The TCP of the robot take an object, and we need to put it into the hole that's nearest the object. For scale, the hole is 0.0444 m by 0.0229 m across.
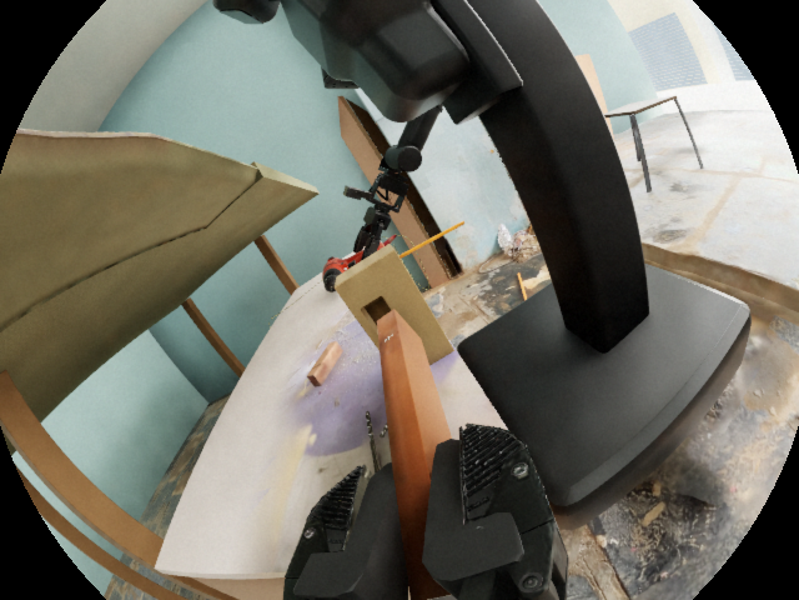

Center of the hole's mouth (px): (383, 321)
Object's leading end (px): (399, 330)
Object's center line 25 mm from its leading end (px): (403, 348)
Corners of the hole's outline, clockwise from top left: (359, 309), (381, 295), (406, 333), (385, 346)
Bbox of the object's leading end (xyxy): [376, 308, 421, 351]
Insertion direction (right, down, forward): [-0.14, -0.32, 0.94]
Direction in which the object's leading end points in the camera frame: [-0.11, -0.45, 0.89]

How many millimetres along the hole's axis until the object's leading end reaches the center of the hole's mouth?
Can't tell exactly at this size: roughly 3 to 30 mm. A closer look would help.
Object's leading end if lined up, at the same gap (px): (386, 331)
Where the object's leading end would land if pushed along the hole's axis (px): (396, 321)

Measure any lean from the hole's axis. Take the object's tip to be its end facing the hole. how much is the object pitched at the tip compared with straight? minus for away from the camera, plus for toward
+7°

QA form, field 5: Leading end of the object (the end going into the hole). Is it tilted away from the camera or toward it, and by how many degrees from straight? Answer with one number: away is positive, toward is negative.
-7°

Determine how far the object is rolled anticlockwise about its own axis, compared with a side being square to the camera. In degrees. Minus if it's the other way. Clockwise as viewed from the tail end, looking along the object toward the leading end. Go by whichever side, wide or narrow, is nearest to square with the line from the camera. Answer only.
26

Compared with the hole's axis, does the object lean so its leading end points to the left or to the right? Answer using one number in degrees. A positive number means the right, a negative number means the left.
4

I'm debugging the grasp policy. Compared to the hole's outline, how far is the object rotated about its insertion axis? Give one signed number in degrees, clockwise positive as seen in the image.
-7°

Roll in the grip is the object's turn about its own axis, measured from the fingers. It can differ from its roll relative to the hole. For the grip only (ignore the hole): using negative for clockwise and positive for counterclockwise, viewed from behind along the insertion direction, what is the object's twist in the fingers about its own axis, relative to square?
8°

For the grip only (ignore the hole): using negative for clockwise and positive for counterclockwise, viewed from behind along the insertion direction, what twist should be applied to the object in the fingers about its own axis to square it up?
-8°
